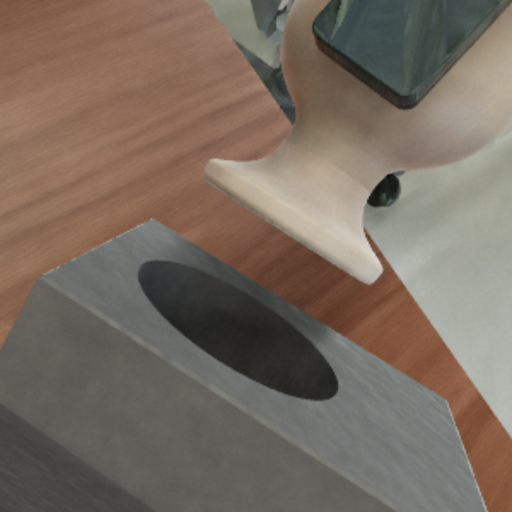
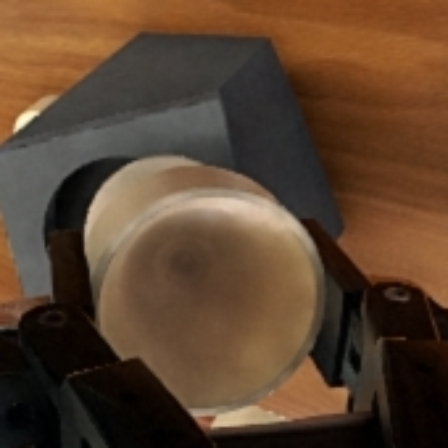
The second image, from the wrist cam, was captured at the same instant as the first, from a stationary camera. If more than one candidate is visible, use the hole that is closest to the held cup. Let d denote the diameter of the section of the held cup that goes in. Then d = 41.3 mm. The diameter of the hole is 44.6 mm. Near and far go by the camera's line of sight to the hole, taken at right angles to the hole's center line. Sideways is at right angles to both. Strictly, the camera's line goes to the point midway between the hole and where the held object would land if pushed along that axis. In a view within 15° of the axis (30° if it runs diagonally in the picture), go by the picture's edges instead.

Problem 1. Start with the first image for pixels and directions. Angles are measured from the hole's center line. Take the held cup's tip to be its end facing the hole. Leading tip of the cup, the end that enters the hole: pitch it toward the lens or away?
Away
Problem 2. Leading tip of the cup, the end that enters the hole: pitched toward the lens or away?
Toward the lens
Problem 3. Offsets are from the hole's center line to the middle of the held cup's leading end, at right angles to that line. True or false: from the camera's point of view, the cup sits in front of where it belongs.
False
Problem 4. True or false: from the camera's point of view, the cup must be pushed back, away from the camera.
False
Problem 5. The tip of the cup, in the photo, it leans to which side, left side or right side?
left
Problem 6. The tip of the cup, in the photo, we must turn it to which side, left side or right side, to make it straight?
right
